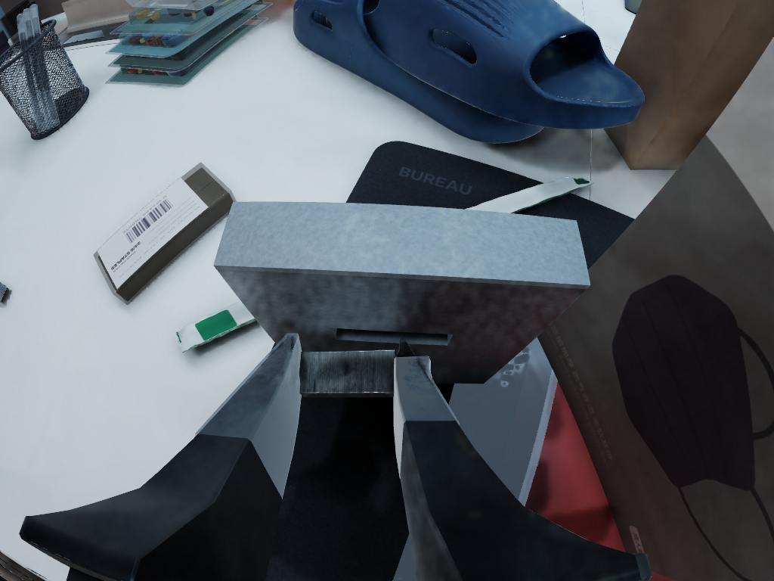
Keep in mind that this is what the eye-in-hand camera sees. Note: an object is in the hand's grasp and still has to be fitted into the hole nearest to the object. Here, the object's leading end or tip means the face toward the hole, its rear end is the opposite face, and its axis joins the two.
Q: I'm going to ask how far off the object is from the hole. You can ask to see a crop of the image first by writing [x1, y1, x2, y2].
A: [180, 140, 570, 530]
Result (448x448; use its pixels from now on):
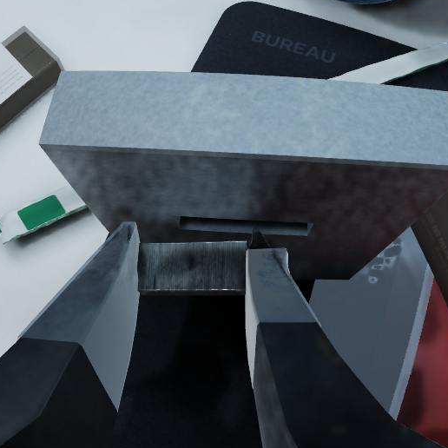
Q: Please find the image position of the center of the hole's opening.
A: [243, 226]
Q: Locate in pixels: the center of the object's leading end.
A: [190, 245]
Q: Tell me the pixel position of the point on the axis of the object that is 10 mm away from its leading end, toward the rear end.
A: [188, 283]
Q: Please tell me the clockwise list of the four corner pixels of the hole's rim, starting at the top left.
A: [174, 215], [314, 223], [307, 235], [179, 229]
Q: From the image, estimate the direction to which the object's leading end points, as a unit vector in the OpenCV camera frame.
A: [0.01, -0.89, 0.45]
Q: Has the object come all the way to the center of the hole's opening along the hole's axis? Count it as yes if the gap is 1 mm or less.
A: No
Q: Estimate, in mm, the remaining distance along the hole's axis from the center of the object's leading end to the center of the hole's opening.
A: 5.0 mm
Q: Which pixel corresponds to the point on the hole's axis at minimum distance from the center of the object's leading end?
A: [242, 245]
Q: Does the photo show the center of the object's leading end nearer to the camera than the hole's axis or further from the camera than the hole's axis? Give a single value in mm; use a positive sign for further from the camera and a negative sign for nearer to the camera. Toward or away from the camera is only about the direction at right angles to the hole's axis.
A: 3.0
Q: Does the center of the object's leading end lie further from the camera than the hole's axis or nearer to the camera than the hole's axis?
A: Further
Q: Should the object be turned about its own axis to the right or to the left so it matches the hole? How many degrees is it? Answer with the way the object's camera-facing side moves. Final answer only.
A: 10° right
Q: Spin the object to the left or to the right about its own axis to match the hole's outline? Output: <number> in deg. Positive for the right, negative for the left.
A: 10
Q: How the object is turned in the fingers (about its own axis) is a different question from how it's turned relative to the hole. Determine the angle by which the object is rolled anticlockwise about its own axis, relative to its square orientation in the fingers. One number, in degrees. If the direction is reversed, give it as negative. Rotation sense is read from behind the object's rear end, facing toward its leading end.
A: 10
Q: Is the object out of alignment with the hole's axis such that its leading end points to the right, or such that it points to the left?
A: Left
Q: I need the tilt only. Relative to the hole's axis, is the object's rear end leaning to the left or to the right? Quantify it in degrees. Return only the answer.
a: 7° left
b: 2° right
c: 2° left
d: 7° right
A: b
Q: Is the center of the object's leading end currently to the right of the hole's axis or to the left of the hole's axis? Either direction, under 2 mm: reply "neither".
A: Left
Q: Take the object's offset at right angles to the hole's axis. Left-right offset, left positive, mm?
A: 13.0 mm
